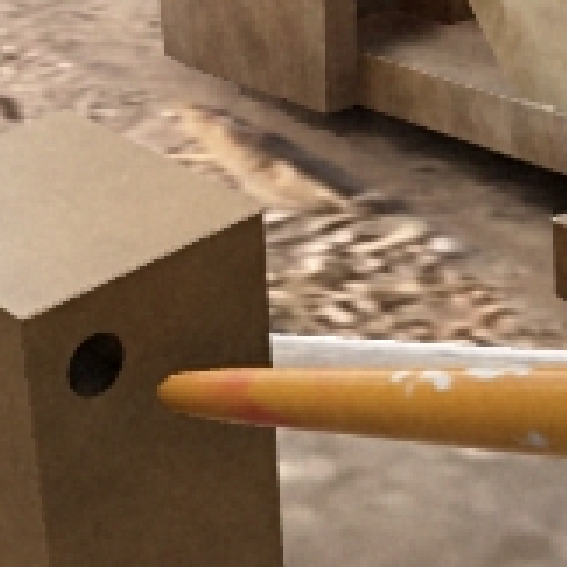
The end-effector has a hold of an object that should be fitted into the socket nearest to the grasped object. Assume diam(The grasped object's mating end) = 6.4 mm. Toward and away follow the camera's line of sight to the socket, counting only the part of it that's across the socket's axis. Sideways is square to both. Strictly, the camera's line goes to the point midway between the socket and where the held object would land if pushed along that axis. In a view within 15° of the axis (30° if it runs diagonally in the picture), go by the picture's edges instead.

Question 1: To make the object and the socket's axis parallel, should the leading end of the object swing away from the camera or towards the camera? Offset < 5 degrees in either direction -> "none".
Towards

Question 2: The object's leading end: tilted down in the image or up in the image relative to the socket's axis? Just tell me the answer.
Down

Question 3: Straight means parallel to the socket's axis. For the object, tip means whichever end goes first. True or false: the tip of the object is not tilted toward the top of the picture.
True

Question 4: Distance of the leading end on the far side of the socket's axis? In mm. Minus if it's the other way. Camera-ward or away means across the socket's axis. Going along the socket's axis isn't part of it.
6.6

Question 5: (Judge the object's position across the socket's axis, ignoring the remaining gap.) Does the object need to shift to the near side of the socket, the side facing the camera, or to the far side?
near

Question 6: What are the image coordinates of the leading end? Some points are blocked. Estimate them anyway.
(164, 392)

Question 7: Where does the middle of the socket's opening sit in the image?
(96, 364)

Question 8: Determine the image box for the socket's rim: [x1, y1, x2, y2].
[68, 331, 124, 397]

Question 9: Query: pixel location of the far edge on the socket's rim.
(118, 377)

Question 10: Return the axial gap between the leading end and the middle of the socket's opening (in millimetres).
5.7 mm

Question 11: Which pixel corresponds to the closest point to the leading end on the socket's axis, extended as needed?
(126, 382)

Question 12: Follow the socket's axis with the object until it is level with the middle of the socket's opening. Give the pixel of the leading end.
(134, 374)
